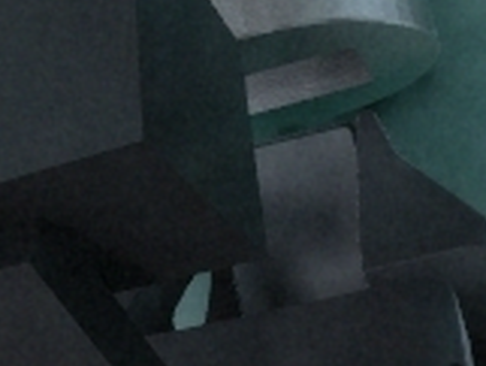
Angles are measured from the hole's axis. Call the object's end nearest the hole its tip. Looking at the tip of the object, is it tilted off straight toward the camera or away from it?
Toward

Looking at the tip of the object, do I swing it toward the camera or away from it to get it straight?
Away

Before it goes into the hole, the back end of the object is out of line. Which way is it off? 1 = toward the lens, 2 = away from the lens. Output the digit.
2

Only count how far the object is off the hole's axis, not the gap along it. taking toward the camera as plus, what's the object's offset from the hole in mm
-14.3 mm

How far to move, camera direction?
14.3 mm toward the camera.

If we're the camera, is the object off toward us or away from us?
away from us

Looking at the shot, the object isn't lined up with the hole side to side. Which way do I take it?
Right

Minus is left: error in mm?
-1.9 mm

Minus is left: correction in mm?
1.9 mm
